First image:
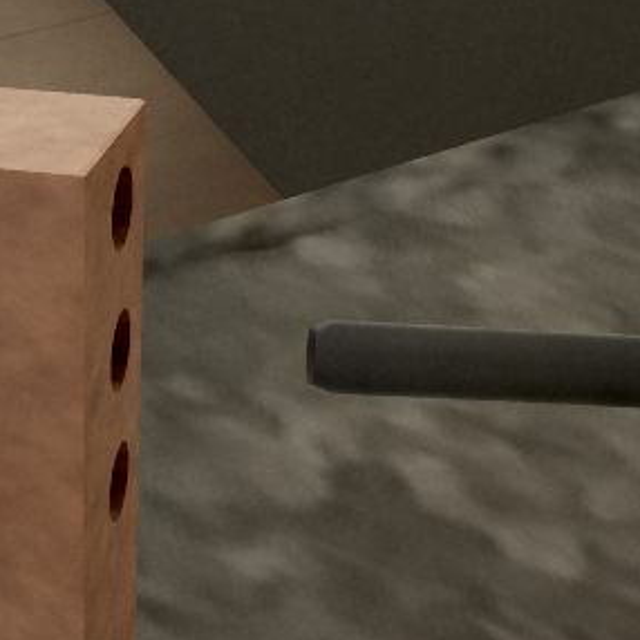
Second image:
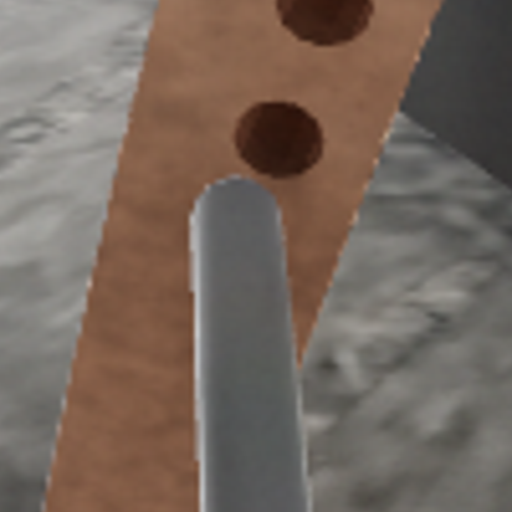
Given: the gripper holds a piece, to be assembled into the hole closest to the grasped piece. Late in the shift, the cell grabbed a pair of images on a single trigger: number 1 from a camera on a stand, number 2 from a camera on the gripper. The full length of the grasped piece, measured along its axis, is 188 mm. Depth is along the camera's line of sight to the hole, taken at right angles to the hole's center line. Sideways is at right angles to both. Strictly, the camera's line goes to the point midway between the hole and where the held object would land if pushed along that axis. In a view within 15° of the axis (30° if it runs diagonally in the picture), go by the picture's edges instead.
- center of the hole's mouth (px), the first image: [120, 350]
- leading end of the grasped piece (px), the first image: [310, 356]
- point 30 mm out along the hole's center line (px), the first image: [409, 384]
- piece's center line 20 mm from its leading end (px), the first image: [505, 365]
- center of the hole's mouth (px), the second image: [278, 139]
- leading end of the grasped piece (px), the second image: [235, 203]
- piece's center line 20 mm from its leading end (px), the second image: [244, 338]
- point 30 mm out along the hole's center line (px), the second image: [214, 279]
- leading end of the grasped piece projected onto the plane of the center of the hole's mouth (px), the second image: [276, 118]
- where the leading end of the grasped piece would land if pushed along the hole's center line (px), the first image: [119, 334]
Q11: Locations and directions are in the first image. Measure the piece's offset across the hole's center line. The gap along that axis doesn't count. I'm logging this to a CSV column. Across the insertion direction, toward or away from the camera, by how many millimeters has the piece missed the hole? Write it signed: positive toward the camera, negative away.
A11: 1.8
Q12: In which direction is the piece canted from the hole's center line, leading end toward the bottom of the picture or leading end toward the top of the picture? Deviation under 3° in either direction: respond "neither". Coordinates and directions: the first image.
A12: down
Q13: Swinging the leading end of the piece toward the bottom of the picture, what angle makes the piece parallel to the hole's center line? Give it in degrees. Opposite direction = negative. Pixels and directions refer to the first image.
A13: -4
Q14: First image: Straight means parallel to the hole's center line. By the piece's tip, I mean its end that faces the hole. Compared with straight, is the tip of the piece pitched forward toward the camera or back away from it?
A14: The tip is pitched forward toward the camera.
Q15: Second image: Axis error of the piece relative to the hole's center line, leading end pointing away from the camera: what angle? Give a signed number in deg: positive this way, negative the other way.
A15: -1
